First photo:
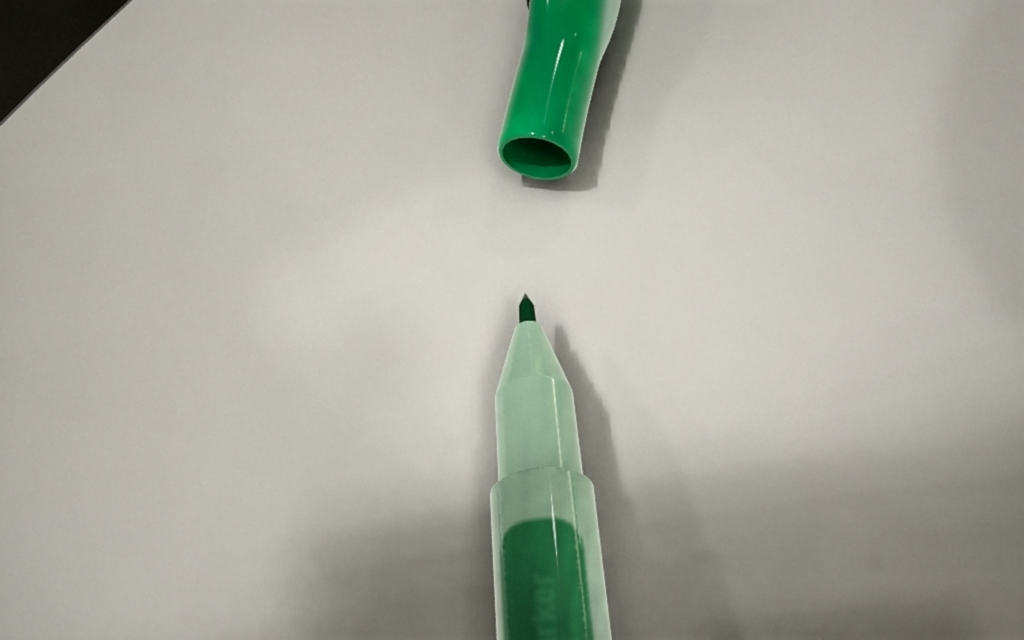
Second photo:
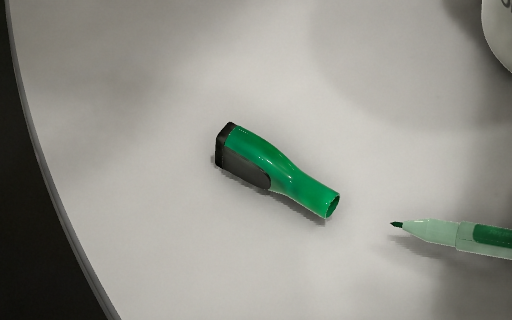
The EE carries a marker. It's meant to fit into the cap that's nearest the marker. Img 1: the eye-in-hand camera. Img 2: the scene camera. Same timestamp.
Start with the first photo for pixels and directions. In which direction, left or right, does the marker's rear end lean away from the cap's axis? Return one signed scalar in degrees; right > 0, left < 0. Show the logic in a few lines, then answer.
Leading end at (525, 292)
30 mm back along its center line: (545, 539)
If it were straight, that would be at (470, 553)
The difference has a component of 67.7 px right
At about 10.05 px/mm, that's 67.7 / 10.05 = 6.7 mm
Its rear end leans asin(6.7 / 30) = 13° that way, so its leading end points left
=> 13
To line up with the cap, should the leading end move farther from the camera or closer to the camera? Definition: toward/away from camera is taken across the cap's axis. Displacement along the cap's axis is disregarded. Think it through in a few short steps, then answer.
The first photo: leading end at (525, 292), cap at (536, 158)
The second photo: leading end at (389, 223), cap at (332, 206)
Let g be the gap along the axis, d the offset away from the first photo's camera, and s the offset to the right in the first photo
s ≈ 2.1 mm
In the first photo it looks 15.2 mm out along the axis: 0.85 g + 0.53 d - 0.01 s = 15.2
In the second photo it looks -4.9 mm across the axis (down is positive): 0.73 d - 0.68 s = -4.9
Solving: g = 20.9 mm, d = -4.8 mm
=> Farther
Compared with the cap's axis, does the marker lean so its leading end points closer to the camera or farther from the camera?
Farther
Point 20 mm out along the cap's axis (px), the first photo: (506, 297)
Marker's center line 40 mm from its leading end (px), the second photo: (502, 242)
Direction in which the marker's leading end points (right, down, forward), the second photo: [-0.95, -0.16, 0.29]
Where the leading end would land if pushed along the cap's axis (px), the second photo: (338, 193)
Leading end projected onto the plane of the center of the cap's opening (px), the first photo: (557, 141)
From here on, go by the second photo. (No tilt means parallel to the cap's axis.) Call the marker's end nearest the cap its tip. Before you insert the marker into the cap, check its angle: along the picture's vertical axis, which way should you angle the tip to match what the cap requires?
Up
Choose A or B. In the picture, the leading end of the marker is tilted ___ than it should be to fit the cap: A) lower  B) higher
A
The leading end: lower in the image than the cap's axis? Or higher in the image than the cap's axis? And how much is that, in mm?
Higher, 4.9 mm
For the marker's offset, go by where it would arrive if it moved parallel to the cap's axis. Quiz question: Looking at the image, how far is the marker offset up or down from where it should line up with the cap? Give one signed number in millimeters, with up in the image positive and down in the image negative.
+4.9 mm
